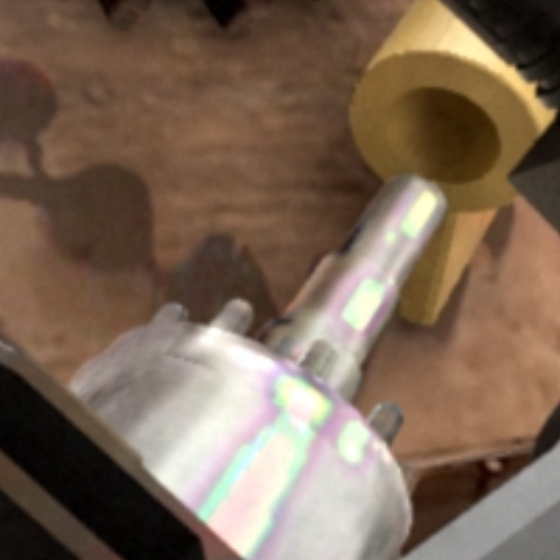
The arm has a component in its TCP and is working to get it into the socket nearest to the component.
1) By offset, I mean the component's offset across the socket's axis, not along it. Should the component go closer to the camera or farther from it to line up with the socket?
Closer
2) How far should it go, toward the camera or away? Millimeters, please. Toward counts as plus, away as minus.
+8.8 mm
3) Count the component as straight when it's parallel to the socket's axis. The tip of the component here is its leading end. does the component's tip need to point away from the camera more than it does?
yes
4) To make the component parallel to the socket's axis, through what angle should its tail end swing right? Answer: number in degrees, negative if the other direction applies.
1.4
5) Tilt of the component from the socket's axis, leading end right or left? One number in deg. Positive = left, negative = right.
-1.4
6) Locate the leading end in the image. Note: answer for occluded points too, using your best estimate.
(417, 197)
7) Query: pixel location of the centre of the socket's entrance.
(441, 136)
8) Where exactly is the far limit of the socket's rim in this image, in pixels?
(418, 173)
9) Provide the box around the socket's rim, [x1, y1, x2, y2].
[385, 86, 501, 183]
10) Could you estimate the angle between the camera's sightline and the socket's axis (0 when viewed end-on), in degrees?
43.6°
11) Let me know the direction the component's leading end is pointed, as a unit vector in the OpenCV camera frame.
[0.55, -0.71, 0.44]
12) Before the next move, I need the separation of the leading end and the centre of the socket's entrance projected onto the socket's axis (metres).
0.0057 m
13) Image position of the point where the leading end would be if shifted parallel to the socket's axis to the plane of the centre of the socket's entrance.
(430, 175)
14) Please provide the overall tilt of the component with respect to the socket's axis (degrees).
3.7°
